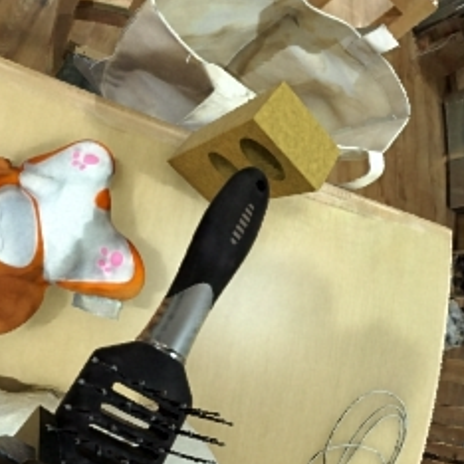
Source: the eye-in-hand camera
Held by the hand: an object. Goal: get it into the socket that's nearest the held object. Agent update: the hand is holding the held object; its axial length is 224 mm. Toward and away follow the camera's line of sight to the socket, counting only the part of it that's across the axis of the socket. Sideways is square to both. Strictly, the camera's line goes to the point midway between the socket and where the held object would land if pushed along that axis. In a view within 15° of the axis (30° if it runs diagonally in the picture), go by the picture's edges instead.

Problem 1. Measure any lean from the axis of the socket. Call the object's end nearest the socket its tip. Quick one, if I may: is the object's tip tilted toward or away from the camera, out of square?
Away
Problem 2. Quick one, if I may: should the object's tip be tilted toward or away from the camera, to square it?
Toward
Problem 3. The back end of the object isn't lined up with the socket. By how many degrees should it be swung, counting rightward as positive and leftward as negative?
-6°
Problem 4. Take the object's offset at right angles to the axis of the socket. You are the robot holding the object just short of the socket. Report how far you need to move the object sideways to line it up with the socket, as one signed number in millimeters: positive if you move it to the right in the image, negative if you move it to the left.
-3.0 mm
